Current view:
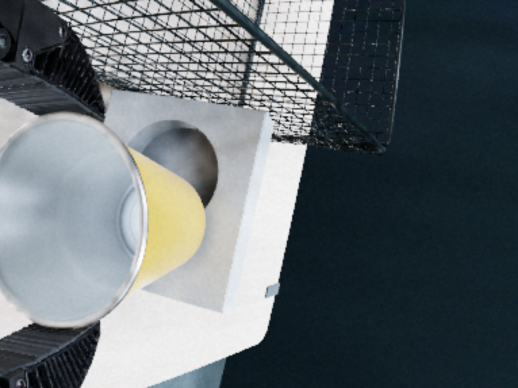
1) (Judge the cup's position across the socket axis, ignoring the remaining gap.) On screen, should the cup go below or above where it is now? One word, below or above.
above
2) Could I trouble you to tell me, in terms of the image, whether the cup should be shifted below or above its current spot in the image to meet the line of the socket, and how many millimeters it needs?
Above, 30.4 mm
